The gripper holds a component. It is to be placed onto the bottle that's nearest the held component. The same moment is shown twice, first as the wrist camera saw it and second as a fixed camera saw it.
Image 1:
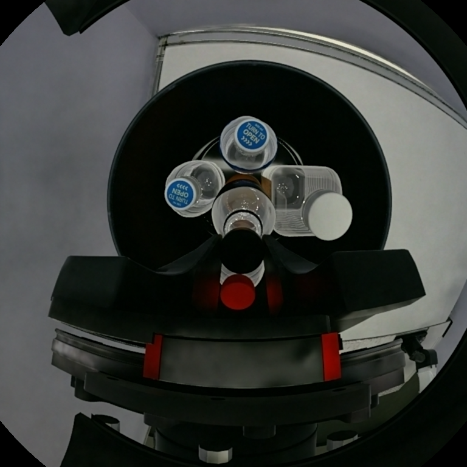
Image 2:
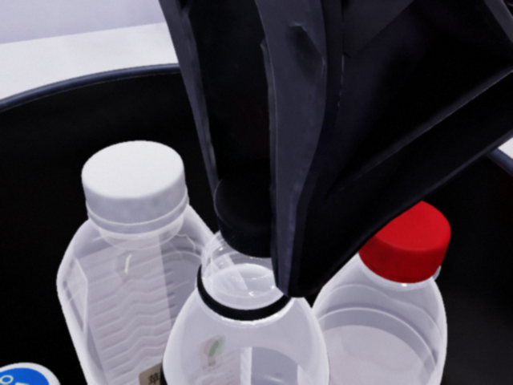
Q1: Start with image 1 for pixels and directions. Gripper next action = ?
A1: Tilt the component's rear end 10° further from the camera, pivoting on its leading end. Move the component 7.5 mm nearer to the camera. Then slide it straight on.
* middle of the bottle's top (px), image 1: (242, 234)
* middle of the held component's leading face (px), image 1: (242, 248)
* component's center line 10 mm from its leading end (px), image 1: (241, 252)
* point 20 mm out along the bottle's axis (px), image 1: (241, 244)
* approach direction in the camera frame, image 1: [0.06, -0.31, 0.95]
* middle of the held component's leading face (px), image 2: (270, 218)
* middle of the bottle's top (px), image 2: (246, 250)
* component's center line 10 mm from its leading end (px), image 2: (266, 193)
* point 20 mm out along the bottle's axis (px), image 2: (247, 197)
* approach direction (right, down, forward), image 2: [-0.02, 0.79, 0.61]
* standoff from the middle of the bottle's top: 9.5 mm
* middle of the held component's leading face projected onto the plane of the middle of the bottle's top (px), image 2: (268, 241)
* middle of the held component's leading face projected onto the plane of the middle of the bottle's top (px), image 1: (242, 243)

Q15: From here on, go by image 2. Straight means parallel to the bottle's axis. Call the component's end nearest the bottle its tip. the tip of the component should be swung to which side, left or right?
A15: left

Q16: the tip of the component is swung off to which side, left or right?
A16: right
